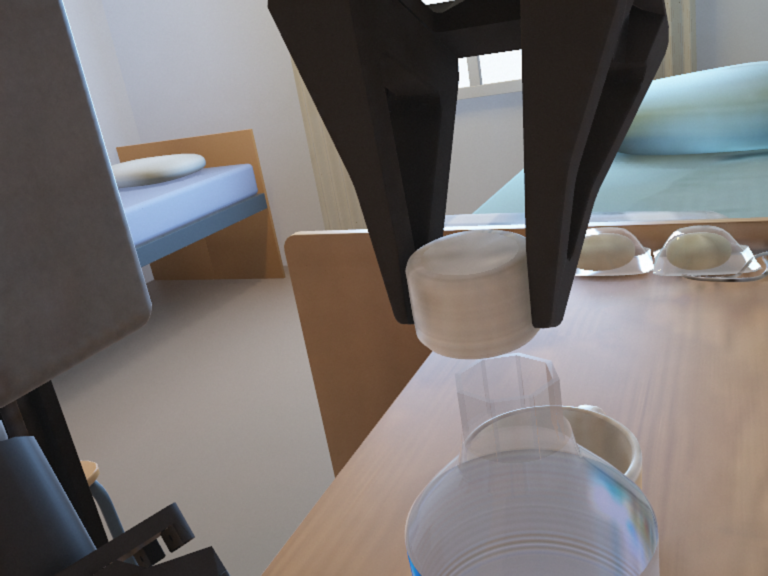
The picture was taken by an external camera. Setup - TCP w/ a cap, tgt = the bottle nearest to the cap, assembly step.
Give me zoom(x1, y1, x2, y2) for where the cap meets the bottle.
zoom(380, 220, 620, 460)
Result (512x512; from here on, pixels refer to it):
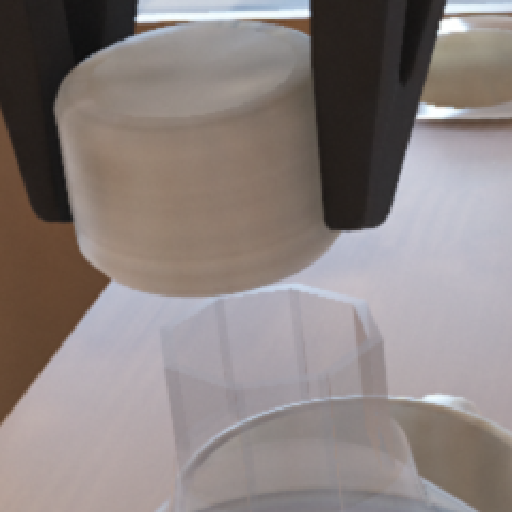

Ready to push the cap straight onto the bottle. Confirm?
Not yet. Swing the cap's rear end 7° away from the camera, pivoting on its bottom. Shift the cap 4.1 mm right and 6.0 mm towards the camera. Then guide it straight on.
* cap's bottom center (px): (214, 232)
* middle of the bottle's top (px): (266, 333)
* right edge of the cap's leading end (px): (341, 216)
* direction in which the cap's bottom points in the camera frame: [0.19, 0.88, 0.43]
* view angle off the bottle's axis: 63°
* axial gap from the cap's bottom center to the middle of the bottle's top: 9.6 mm
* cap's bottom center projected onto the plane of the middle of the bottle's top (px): (225, 312)
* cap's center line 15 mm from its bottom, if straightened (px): (196, 101)
